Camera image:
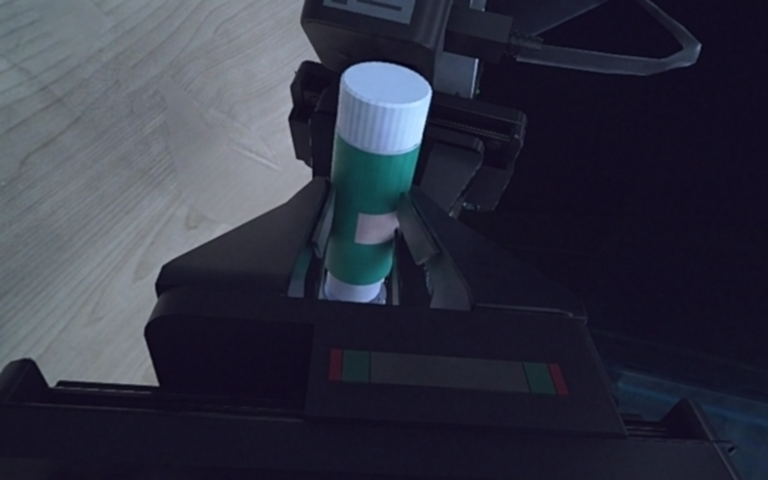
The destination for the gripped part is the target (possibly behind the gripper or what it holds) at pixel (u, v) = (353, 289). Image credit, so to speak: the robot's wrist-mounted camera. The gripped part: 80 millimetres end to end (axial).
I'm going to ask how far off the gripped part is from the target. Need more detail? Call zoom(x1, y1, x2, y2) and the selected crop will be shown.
zoom(270, 140, 500, 370)
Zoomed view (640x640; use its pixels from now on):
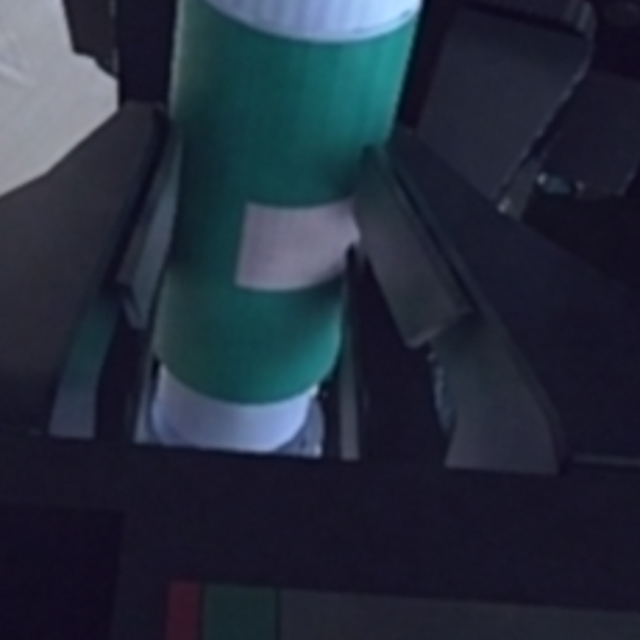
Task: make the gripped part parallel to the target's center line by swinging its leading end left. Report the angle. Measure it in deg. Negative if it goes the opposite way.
0
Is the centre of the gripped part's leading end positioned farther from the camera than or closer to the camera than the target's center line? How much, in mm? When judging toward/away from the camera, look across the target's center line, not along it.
1.8 mm farther
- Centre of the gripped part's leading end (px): [233, 396]
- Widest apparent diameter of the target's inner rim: 160 px
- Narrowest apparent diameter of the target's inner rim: 122 px
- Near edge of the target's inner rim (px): [221, 478]
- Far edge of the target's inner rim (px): [242, 356]
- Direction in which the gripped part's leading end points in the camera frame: [-0.15, 0.71, 0.69]
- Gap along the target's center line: 1.8 mm
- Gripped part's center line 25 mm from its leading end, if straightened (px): [256, 262]
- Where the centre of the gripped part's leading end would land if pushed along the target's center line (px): [232, 404]
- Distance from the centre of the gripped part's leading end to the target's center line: 1.8 mm
